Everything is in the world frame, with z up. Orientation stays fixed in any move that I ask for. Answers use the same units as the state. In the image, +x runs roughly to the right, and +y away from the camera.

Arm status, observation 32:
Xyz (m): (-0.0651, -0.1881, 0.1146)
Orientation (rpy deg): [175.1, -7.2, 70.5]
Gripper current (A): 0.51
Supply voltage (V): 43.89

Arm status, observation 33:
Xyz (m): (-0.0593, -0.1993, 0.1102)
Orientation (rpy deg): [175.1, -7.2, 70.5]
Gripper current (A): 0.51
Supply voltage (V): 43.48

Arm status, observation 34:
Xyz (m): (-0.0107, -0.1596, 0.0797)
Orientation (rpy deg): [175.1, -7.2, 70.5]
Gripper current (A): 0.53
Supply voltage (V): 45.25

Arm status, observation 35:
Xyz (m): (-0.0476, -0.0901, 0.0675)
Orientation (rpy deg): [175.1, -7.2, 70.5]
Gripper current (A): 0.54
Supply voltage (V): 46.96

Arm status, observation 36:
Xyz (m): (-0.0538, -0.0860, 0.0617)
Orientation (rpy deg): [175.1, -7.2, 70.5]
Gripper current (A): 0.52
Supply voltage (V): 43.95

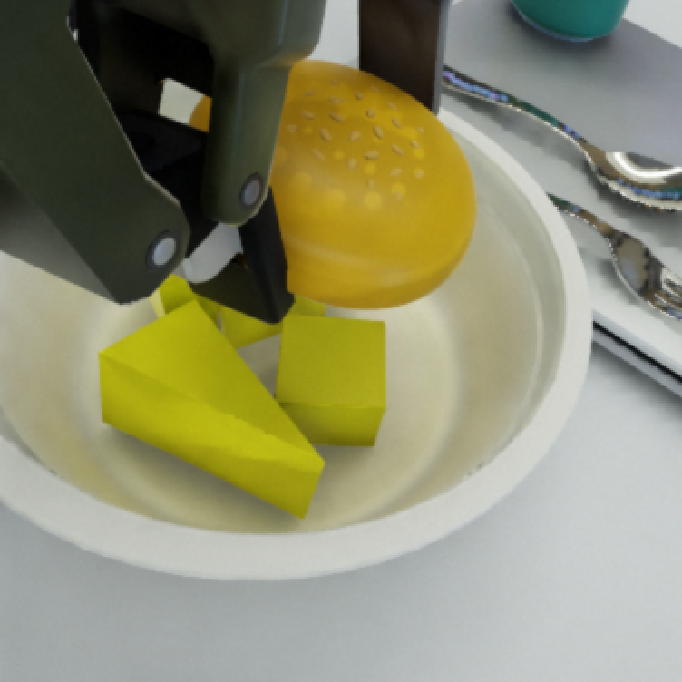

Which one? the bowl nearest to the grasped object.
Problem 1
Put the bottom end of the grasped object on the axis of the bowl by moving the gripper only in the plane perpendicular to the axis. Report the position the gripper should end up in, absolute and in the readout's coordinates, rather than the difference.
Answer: (-0.0616, -0.0936, 0.0617)

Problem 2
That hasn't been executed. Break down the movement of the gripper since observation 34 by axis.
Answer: (-0.0431, 0.0736, -0.0180)

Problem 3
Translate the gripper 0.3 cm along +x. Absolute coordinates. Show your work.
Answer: Now at (-0.0538, -0.0860, 0.0617)
Move by (0.0030, 0.0000, 0.0000)
x: -0.0538 + 0.0030 = -0.0508
y: -0.0860 + 0.0000 = -0.0860
z: 0.0617 + 0.0000 = 0.0617
Answer: (-0.0508, -0.0860, 0.0617)
